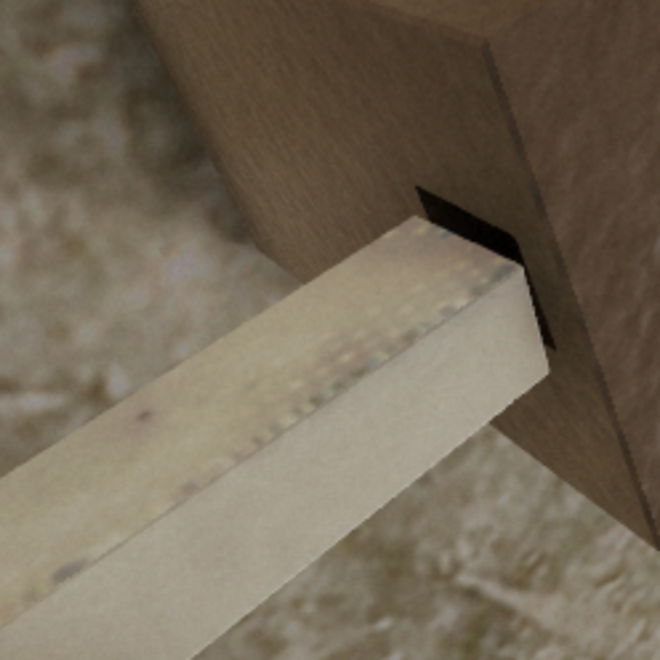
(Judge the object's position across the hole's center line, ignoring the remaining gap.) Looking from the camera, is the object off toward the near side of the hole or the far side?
Near side
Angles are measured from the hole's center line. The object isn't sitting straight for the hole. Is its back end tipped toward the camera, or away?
Toward
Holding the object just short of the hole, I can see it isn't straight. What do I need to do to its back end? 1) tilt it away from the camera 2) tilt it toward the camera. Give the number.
1
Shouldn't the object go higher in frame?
Yes
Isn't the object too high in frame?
No
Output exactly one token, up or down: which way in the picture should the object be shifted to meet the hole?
up
